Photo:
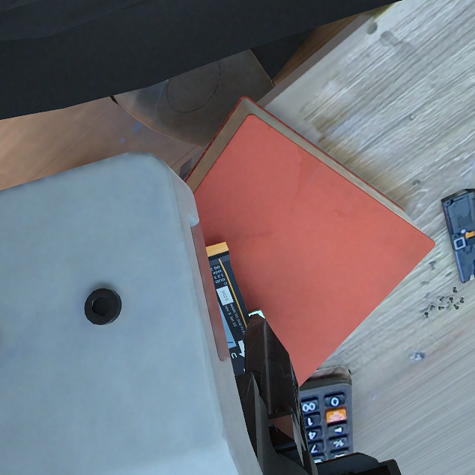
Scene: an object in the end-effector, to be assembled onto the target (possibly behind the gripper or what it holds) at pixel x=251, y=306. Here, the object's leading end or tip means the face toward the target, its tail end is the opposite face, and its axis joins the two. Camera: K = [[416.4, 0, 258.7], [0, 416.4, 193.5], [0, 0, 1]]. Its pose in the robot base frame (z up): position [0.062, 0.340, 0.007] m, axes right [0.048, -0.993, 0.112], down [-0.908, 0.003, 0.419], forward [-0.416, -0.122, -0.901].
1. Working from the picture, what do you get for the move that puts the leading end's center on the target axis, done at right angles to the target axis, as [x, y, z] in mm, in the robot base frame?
[0.3, -10.2, 0.0]
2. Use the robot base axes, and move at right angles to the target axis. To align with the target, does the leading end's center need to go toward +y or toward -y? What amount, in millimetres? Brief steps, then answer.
Move to the right ≈ 10.2 mm, along [0.12, -0.99, 0.00]
Move further from the camera ≈ 0.9 mm, along [-0.99, -0.12, 0.00]
y: 10.2 × -0.99 + 0.9 × -0.12 = -10.2 mm
=> 10.2 mm -y
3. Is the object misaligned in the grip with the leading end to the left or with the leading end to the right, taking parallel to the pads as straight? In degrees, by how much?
Can't tell exactly from this view: somewhere between 22 degrees left and 28 degrees right. I'd look again from closer, or from another side.
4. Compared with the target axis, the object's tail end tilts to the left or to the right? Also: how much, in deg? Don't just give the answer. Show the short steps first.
Leading end at (232, 320)
10 mm back along its center line: (233, 335)
If it were straight, that would be at (233, 335)
The difference has a component of 0.2 px to the left
At about 2.16 px/mm, that's 0.2 / 2.16 = 0.1 mm
Its tail end leans asin(0.1 / 10) = 1° that way, so its leading end points to the right
=> 1 degree left
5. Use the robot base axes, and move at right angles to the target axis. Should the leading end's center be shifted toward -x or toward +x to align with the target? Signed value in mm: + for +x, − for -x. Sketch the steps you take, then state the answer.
Move to the right ≈ 10.2 mm, along [0.12, -0.99, 0.00]
Move further from the camera ≈ 0.9 mm, along [-0.99, -0.12, 0.00]
x: 10.2 × 0.12 + 0.9 × -0.99 = 0.3 mm
=> 0.3
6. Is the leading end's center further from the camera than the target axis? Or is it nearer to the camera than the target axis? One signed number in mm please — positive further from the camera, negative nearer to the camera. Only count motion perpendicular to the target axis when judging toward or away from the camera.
-0.9
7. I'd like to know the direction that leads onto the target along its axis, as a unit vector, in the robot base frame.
[0.00, 0.00, -1.00]
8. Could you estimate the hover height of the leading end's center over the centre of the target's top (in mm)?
9.4
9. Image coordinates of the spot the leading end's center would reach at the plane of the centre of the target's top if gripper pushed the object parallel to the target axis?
(231, 307)
